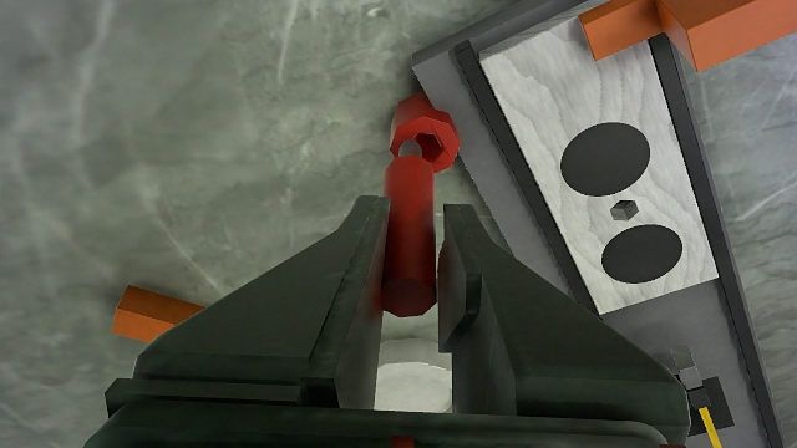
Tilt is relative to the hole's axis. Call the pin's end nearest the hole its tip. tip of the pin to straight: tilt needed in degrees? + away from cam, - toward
+4°
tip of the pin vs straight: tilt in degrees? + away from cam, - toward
-4°
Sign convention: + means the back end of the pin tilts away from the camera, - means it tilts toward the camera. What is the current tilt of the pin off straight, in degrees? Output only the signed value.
+4
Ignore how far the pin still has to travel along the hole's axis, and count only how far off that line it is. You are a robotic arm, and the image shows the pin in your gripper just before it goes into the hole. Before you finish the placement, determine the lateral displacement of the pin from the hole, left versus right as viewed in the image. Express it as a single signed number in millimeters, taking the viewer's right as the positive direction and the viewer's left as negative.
-3.8 mm
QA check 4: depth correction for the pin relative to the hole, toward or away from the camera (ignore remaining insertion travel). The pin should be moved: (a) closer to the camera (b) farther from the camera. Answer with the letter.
b
